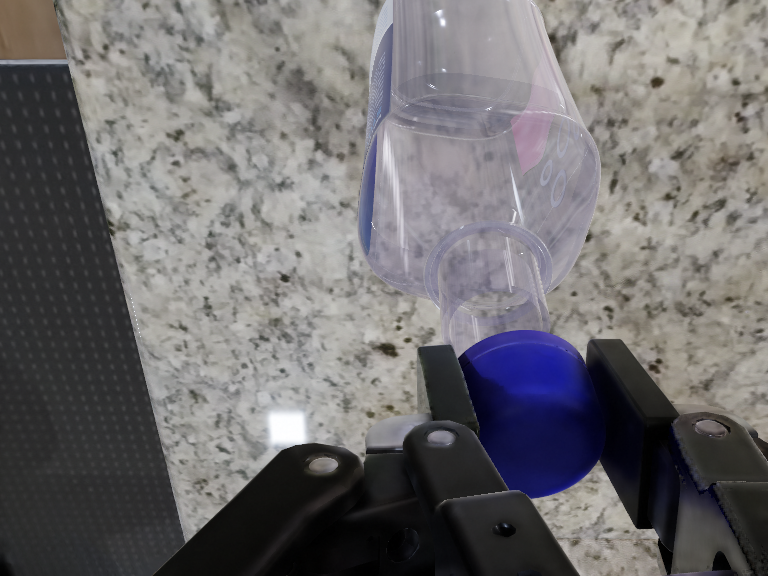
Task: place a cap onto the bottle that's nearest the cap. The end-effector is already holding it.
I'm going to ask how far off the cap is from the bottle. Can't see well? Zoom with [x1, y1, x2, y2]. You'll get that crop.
[390, 270, 640, 520]
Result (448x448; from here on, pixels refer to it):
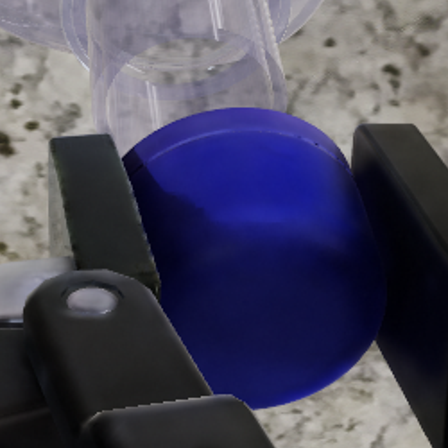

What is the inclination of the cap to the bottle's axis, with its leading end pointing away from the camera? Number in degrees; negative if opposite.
1
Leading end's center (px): [224, 207]
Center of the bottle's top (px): [189, 104]
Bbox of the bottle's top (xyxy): [91, 26, 288, 177]
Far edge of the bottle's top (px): [200, 177]
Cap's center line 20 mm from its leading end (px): [258, 333]
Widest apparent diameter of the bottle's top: 199 px
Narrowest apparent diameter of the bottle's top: 150 px
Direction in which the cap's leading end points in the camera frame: [-0.05, -0.57, 0.82]

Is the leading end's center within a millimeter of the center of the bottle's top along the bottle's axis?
No
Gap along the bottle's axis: 19.6 mm
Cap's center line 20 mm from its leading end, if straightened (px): [245, 336]
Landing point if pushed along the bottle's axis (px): [207, 102]
